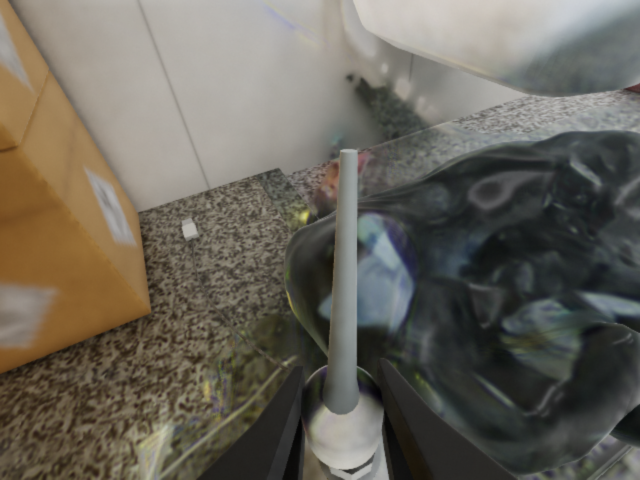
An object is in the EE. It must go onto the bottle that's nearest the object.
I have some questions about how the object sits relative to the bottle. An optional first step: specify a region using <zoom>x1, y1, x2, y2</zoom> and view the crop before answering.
<zoom>220, 230, 470, 480</zoom>
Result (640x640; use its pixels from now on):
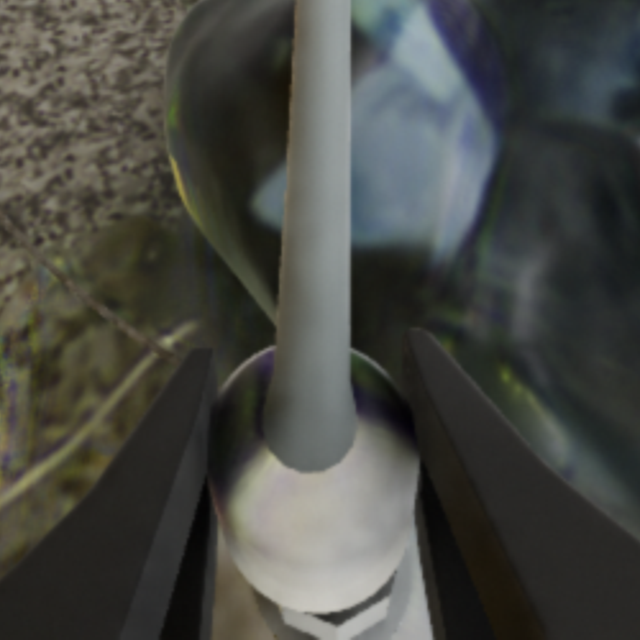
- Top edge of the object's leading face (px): (310, 402)

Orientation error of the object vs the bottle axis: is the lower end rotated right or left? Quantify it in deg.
0 degrees
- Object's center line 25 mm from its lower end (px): (309, 415)
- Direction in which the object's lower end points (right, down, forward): [0.07, 0.74, 0.66]

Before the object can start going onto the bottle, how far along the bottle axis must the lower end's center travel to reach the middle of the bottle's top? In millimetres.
Unclear from nearly end-on: roughly 0 to 12 mm. A look from the side would settle it.
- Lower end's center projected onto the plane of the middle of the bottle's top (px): (315, 515)

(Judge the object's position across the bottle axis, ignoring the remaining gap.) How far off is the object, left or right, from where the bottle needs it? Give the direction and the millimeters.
1.8 mm left

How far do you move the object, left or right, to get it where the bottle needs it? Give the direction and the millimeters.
1.8 mm right
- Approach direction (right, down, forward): [0.07, 0.70, 0.71]

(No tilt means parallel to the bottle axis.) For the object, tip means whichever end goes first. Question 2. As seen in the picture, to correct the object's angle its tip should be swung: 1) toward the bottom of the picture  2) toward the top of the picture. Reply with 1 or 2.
2

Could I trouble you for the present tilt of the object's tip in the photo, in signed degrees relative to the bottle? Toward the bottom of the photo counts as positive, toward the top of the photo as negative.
+3°
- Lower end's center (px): (314, 498)
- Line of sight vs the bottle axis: 13 degrees
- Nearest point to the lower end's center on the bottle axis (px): (329, 520)

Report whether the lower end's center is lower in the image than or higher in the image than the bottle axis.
Higher

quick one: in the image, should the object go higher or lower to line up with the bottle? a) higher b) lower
b
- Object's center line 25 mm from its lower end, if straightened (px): (310, 430)
